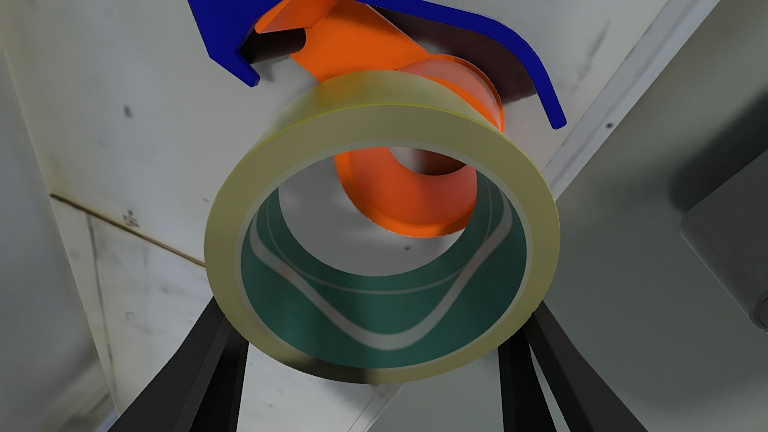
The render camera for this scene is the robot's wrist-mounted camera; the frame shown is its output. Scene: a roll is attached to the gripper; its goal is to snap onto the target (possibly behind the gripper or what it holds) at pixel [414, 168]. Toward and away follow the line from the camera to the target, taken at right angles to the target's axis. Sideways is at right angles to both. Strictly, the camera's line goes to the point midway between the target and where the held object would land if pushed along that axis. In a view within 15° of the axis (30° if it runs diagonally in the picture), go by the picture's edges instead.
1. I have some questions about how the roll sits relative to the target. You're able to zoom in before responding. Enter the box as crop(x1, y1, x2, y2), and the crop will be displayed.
crop(250, 0, 610, 360)
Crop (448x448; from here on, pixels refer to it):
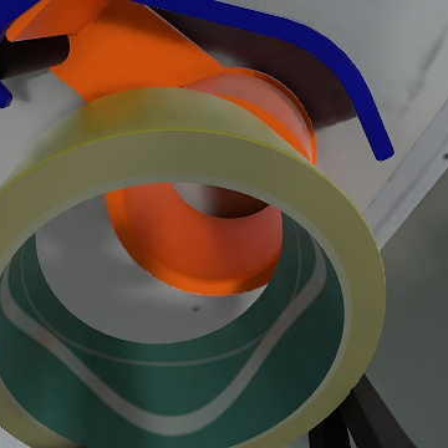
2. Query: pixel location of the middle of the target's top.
(204, 210)
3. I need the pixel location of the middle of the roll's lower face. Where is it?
(160, 250)
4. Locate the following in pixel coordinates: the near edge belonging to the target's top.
(257, 108)
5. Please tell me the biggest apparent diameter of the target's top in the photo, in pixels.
215
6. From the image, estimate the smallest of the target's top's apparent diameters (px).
198
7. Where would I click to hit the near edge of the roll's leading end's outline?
(226, 99)
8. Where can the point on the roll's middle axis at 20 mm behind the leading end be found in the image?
(164, 285)
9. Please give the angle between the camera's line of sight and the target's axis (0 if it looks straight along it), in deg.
26
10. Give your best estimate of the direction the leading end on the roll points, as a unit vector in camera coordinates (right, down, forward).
[-0.05, -0.52, 0.85]
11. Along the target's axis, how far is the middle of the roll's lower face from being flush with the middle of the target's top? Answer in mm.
23.0 mm
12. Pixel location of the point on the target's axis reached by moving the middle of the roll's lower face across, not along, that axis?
(190, 241)
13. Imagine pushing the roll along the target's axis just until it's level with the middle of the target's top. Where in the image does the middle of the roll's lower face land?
(178, 219)
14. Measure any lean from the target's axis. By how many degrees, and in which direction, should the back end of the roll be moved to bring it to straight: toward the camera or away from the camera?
8°, away from the camera
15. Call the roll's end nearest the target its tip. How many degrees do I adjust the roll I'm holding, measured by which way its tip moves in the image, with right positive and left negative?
16°
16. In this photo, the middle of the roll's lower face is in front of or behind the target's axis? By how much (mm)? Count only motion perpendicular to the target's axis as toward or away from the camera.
7.7 mm behind
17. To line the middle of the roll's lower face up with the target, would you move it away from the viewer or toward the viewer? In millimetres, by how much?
7.7 mm toward
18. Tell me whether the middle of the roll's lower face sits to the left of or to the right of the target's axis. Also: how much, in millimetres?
6.6 mm left
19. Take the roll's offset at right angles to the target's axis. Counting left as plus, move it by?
-6.6 mm
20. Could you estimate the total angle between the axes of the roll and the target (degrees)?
18
